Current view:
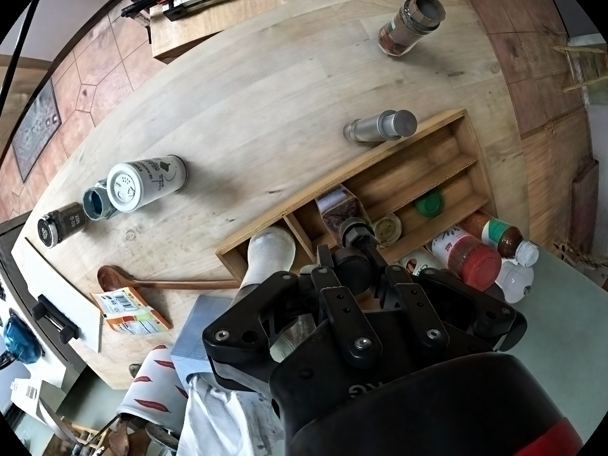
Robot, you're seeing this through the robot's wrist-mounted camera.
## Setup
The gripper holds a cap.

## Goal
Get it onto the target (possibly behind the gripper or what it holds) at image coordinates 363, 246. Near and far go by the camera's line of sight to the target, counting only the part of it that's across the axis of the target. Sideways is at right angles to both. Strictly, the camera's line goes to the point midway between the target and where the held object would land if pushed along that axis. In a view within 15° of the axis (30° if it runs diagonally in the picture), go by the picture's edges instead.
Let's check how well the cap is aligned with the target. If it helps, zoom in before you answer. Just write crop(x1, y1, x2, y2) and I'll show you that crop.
crop(290, 200, 400, 310)
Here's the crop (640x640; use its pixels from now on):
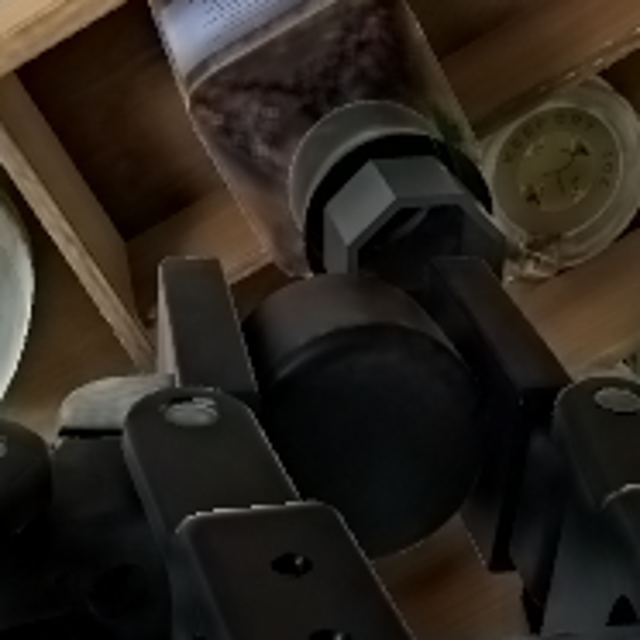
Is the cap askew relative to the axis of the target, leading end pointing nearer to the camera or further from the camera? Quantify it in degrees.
4.9° further
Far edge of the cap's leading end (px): (381, 473)
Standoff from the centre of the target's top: 16.6 mm
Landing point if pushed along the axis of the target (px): (307, 320)
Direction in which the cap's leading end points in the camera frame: [-0.03, -0.24, 0.97]
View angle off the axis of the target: 28.6°
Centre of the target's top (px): (426, 273)
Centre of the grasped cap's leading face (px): (333, 383)
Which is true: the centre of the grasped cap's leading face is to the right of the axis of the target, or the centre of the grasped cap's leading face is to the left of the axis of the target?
Left
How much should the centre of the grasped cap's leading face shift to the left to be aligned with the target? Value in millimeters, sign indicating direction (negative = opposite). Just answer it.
-16.0
